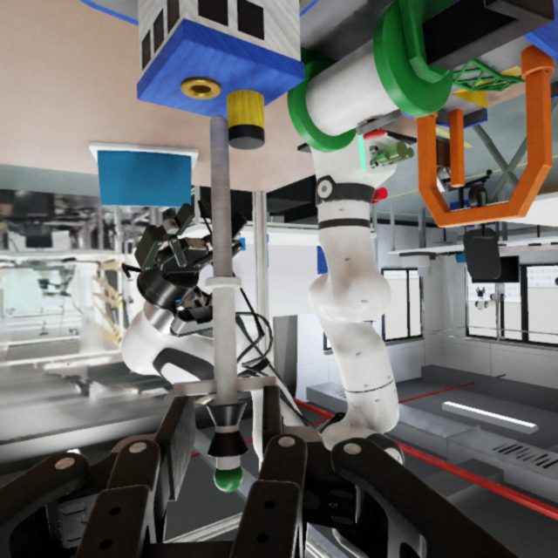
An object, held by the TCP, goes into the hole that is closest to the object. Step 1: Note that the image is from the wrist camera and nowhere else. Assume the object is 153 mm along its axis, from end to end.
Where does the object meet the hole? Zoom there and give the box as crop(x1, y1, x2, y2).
crop(140, 80, 260, 200)
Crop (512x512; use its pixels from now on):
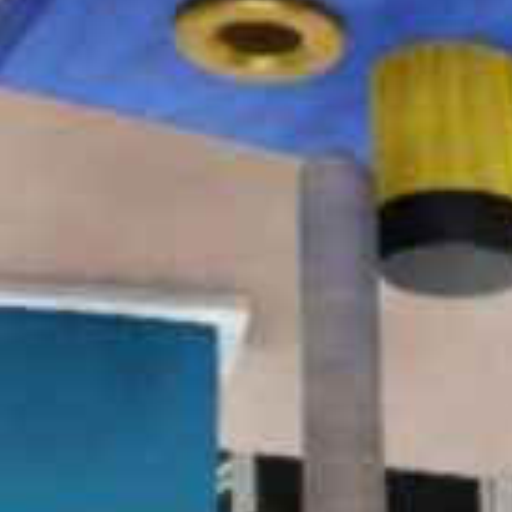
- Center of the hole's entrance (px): (260, 46)
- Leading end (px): (335, 160)
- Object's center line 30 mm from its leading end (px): (343, 436)
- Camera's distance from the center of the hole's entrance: 19.4 cm
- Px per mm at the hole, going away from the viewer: 4.7
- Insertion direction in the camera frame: [-0.02, -1.00, 0.00]
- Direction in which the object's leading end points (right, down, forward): [-0.05, -0.98, 0.17]
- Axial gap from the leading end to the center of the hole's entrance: 9.8 mm
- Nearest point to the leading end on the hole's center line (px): (262, 143)
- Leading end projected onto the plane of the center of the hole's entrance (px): (333, 65)
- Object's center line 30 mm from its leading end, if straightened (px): (342, 452)
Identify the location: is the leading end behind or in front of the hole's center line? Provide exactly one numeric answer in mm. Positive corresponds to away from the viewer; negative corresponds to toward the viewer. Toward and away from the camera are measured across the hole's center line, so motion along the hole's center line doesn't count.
3.4
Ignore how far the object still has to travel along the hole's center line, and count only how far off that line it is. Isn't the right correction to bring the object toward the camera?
Yes
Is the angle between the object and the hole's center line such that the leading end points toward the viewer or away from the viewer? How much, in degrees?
Away, 10 degrees
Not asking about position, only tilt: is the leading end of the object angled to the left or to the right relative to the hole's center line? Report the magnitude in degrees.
0 degrees
